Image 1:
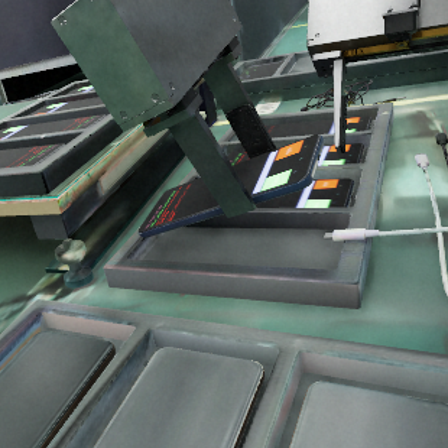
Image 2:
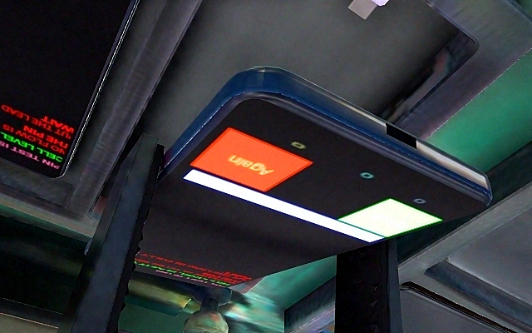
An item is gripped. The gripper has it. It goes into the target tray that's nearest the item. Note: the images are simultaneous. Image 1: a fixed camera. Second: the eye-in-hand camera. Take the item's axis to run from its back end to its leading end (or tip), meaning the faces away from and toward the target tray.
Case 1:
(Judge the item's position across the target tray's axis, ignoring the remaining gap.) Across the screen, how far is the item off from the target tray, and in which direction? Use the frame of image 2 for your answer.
2 mm to the left
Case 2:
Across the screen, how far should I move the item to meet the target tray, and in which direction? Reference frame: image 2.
2 mm to the right
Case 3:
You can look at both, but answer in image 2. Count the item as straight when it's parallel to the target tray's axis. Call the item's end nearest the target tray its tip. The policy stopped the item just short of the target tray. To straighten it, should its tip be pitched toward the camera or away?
Its tip should be pitched away from the camera.
